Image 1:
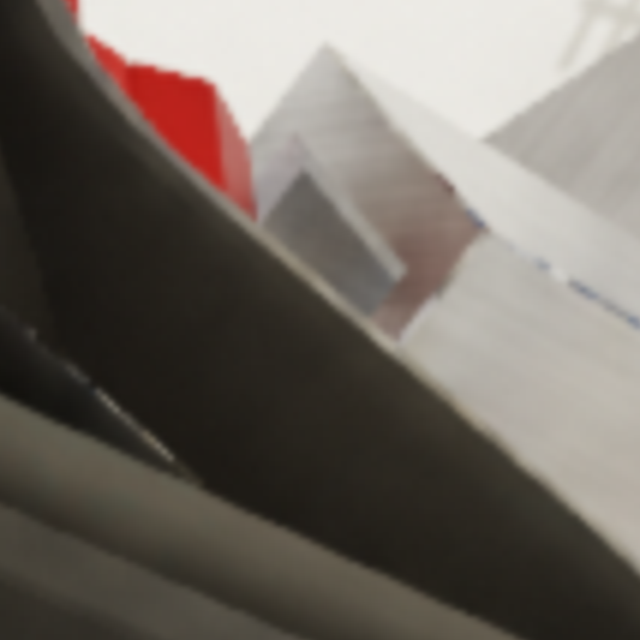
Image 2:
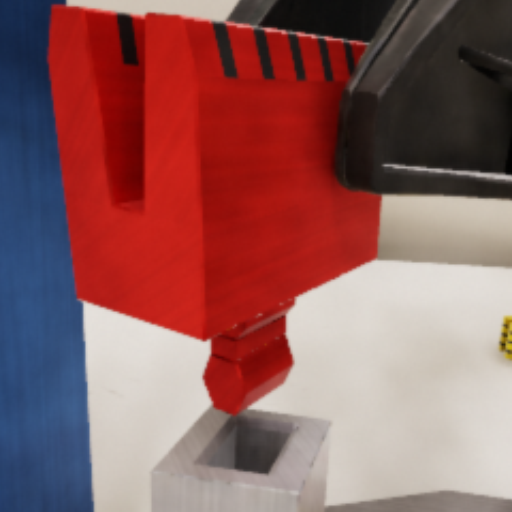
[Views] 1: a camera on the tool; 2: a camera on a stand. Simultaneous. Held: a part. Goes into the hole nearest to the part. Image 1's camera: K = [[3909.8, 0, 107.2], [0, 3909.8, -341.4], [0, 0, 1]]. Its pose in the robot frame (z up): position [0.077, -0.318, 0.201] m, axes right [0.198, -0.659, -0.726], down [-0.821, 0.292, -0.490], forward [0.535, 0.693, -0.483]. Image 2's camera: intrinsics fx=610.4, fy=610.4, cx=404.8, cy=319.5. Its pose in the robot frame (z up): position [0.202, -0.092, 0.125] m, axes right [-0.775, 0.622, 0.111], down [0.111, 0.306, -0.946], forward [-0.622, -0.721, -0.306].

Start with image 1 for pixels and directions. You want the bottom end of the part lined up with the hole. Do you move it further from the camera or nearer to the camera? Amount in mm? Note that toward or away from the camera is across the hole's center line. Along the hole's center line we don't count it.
further, 3.1 mm
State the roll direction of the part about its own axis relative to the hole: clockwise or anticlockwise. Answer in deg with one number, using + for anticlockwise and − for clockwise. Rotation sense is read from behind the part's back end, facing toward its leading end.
-20
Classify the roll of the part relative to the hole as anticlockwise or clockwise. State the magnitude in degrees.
clockwise, 20 deg
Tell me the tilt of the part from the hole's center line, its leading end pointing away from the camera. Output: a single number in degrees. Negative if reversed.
-5
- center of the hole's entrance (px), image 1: x=283, y=282
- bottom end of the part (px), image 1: x=232, y=240
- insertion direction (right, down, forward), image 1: [0.73, 0.49, 0.48]
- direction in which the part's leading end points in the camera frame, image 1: [0.75, 0.52, 0.41]
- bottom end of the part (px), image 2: x=250, y=395
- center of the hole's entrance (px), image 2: x=250, y=442
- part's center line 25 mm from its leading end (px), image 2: x=249, y=239
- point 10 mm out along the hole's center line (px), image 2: x=252, y=383
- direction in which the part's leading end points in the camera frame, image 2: [-0.09, 0.92, 0.39]
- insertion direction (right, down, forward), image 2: [-0.11, 0.95, 0.31]
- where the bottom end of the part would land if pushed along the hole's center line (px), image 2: x=248, y=432
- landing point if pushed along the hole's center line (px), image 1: x=318, y=290
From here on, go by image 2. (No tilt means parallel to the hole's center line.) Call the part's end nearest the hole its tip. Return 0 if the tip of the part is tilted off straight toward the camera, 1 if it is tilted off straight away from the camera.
1
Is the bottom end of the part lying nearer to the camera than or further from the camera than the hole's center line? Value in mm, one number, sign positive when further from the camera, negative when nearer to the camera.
3.1
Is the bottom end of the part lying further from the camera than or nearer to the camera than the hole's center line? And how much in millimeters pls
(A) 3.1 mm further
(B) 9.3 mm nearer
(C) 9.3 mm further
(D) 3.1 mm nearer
A
